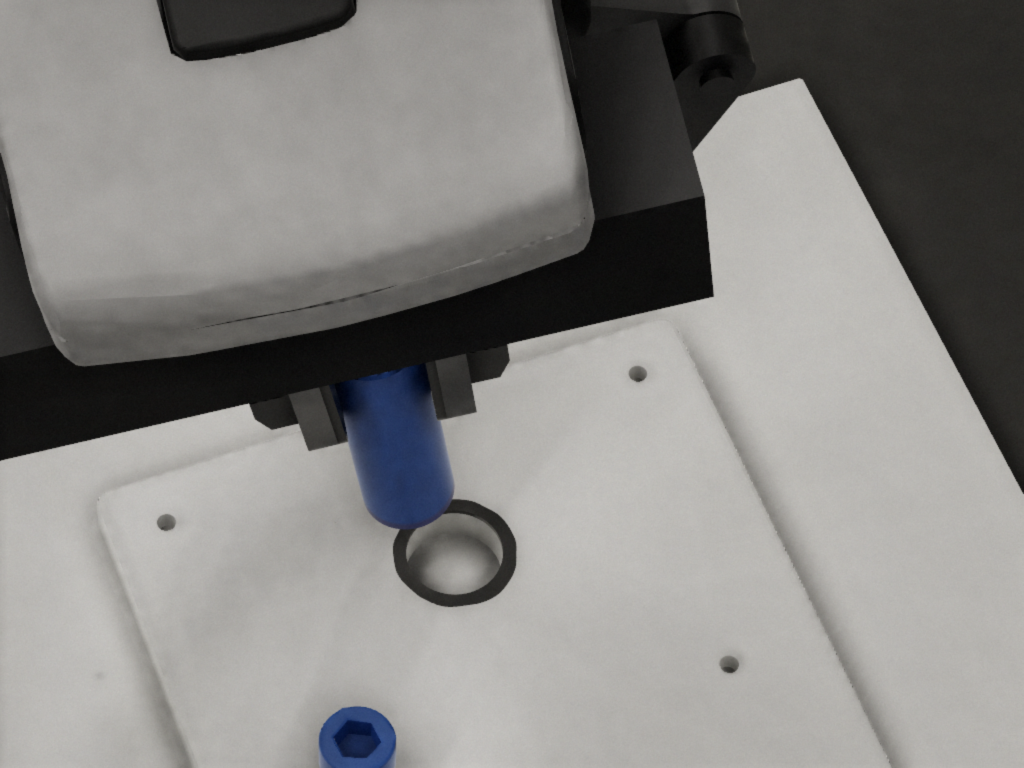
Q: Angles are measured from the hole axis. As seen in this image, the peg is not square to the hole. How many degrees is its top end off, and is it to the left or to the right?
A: 7 degrees, to the left
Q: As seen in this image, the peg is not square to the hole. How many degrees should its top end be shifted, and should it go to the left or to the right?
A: 7 degrees, to the right
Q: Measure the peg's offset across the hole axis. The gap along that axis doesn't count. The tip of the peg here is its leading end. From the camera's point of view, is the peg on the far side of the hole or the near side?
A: The far side
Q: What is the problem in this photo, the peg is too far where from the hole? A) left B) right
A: A
